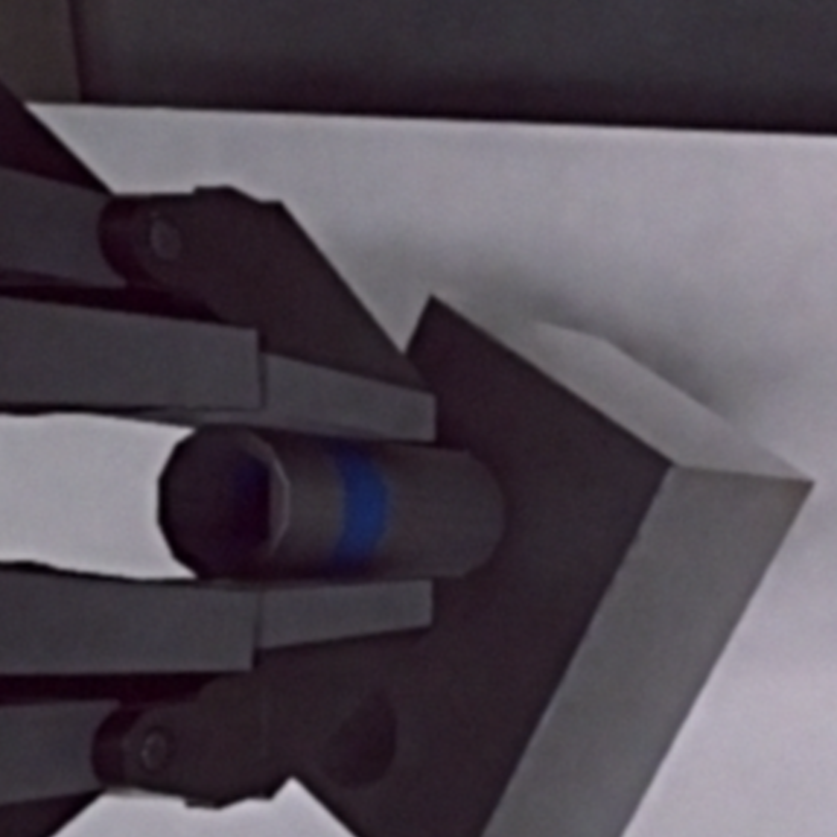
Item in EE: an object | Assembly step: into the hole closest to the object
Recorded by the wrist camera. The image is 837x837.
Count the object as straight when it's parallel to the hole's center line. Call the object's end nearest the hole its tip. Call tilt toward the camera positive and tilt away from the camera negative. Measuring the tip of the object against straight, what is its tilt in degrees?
-9°
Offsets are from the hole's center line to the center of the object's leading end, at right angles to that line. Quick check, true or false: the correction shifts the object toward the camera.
False
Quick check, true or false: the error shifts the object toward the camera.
True
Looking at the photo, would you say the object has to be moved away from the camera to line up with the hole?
Yes
